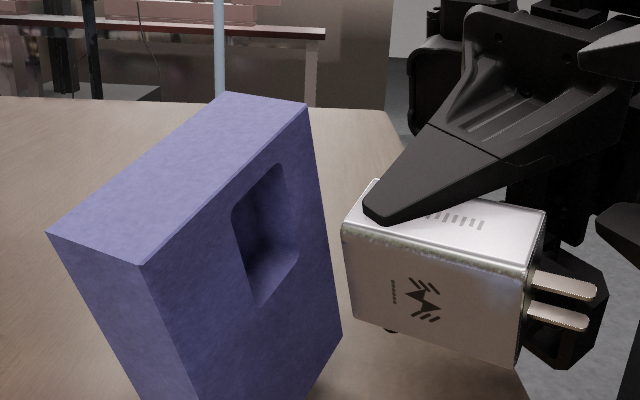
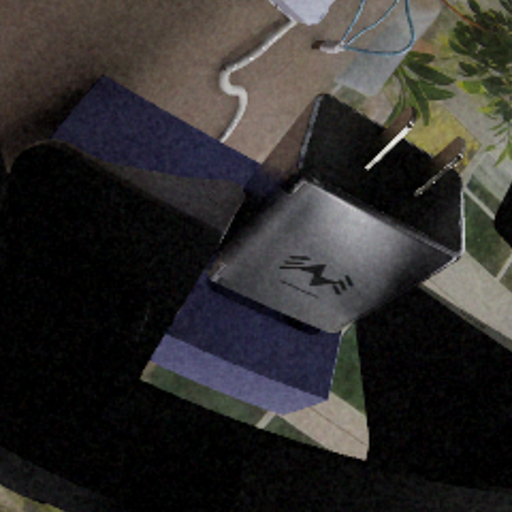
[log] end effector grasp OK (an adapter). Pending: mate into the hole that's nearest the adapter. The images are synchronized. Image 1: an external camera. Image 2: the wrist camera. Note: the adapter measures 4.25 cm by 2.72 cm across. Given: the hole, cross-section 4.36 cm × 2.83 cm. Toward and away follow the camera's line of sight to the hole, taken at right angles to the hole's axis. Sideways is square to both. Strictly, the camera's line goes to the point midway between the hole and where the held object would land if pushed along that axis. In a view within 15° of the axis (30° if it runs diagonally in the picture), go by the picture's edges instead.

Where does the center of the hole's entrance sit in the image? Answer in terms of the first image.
[268, 237]

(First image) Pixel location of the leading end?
[363, 249]

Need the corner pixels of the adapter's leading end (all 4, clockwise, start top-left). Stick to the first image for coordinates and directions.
[375, 172], [384, 266], [352, 322], [336, 226]

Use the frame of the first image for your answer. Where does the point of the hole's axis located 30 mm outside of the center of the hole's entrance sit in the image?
[351, 261]

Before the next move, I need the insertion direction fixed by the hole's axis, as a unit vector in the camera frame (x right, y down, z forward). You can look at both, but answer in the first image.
[-0.87, -0.21, 0.45]

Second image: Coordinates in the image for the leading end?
[282, 269]

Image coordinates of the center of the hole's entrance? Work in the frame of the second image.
[272, 279]

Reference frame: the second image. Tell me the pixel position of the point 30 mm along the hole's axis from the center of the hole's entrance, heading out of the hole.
[314, 242]

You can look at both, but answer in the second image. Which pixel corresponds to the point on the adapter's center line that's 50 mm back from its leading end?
[386, 177]

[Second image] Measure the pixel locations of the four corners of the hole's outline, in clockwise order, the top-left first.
[228, 220], [332, 272], [318, 338], [202, 286]

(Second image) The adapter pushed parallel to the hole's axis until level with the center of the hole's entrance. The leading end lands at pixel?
[245, 301]

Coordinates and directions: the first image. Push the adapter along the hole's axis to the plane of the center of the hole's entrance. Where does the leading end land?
[291, 228]

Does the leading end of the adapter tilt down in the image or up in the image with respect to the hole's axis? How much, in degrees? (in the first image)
down, 1 degree

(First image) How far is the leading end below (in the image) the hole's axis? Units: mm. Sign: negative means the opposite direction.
-4.7

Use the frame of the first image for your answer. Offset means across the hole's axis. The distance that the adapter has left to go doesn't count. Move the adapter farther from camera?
No
